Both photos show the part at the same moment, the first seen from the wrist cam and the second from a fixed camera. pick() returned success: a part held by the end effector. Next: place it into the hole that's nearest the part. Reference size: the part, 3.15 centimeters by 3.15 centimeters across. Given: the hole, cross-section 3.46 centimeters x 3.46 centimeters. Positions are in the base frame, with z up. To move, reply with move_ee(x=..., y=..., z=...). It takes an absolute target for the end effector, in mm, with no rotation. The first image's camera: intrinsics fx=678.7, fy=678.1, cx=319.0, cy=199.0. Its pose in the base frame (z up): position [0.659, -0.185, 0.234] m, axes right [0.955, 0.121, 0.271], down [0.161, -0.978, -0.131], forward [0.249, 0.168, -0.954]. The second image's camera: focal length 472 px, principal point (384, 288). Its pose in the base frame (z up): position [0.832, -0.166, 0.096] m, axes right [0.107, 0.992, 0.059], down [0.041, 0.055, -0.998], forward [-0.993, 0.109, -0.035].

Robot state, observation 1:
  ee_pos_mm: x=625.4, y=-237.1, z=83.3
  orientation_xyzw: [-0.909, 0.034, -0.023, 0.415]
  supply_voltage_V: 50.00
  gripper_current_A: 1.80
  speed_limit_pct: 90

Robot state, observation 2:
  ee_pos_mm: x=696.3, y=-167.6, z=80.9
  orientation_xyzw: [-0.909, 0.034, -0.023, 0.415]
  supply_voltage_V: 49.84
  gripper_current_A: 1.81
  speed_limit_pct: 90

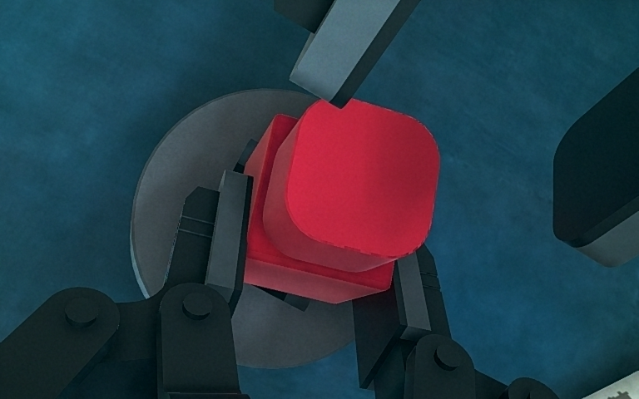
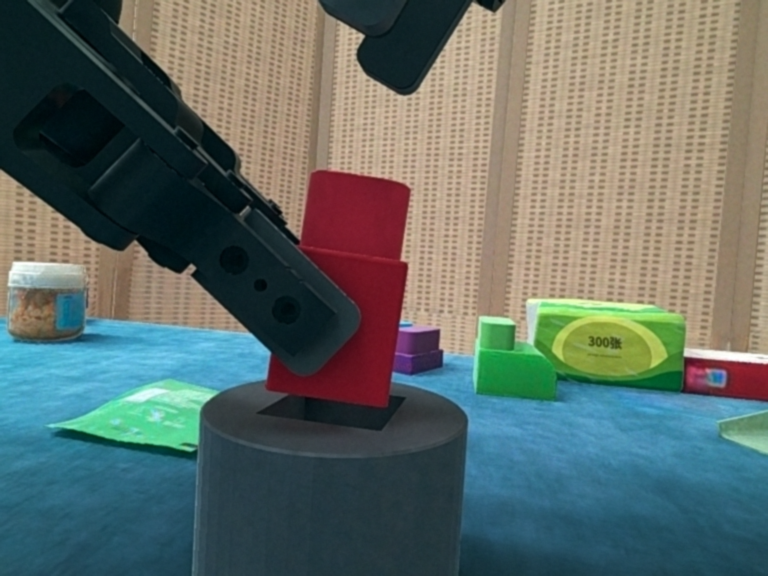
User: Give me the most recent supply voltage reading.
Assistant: 49.84 V
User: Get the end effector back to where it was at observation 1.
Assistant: move_ee(x=625.4, y=-237.1, z=83.3)
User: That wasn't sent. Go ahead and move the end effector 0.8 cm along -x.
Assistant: move_ee(x=688.3, y=-167.6, z=80.9)
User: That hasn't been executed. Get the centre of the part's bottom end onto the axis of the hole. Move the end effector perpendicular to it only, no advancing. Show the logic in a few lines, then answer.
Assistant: Now at x=696.3, y=-167.6, z=80.9
Move by x=-2.8, y=2.1, z=0.0
x: 696.3 - 2.8 = 693.5
y: -167.6 + 2.1 = -165.5
z: 80.9 + 0.0 = 80.9
Answer: move_ee(x=693.5, y=-165.5, z=80.9)
